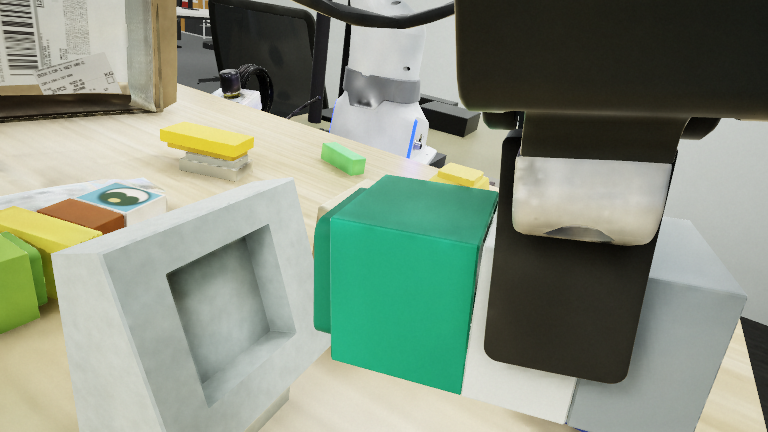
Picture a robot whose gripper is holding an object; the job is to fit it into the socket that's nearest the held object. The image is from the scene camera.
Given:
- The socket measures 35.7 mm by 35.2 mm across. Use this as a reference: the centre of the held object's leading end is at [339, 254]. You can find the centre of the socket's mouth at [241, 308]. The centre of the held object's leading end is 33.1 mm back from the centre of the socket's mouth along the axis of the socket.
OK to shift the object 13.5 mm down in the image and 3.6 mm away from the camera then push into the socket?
No. Tilt the object's tail end 11° up in the image and 14° toward the camera, pivoting on its leading end. Then make that move, and slide it straight in.
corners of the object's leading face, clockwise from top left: [312, 221], [363, 183], [358, 279], [312, 336]
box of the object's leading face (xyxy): [312, 183, 363, 336]
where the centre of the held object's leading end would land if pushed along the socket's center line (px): [234, 256]
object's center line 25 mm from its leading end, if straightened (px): [442, 253]
